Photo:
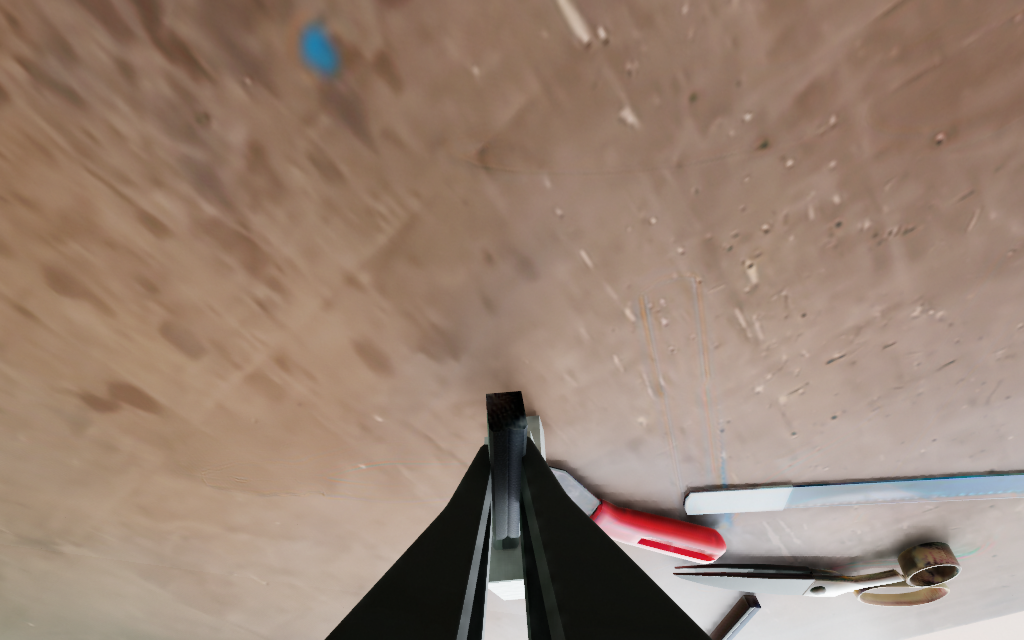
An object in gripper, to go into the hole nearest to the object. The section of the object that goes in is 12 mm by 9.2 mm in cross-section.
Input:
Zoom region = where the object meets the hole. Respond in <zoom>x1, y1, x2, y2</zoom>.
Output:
<zoom>410, 410, 570, 570</zoom>
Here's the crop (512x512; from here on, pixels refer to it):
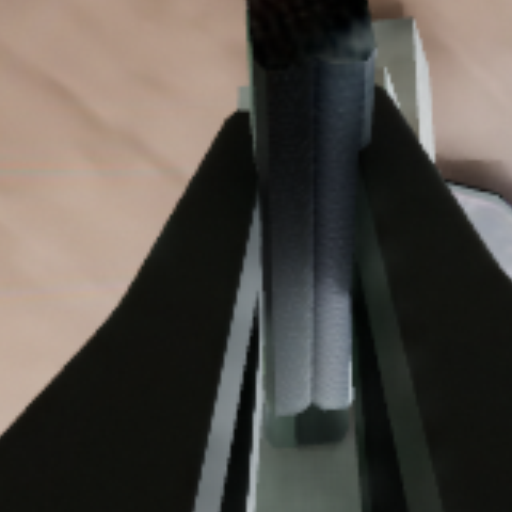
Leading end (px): (306, 352)
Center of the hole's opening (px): (305, 384)
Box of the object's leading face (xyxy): [258, 292, 356, 417]
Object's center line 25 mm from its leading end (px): (307, 231)
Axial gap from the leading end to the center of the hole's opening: 20.5 mm
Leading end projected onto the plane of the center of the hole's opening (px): (341, 405)
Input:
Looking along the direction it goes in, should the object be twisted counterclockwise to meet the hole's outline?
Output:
No.
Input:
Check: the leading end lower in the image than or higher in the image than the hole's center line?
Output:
Lower
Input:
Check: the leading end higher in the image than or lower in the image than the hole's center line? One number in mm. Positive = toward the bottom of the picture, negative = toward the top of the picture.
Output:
2.5
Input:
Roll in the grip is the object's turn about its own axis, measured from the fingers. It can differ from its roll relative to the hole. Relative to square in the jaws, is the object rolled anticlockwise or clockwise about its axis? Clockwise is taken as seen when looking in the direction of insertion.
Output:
Anticlockwise
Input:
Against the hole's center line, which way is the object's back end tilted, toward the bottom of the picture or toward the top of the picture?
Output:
Up
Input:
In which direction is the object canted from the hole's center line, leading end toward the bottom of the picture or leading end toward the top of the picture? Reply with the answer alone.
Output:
Down
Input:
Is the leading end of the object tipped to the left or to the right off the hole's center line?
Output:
Left
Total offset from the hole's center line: 5.0 mm
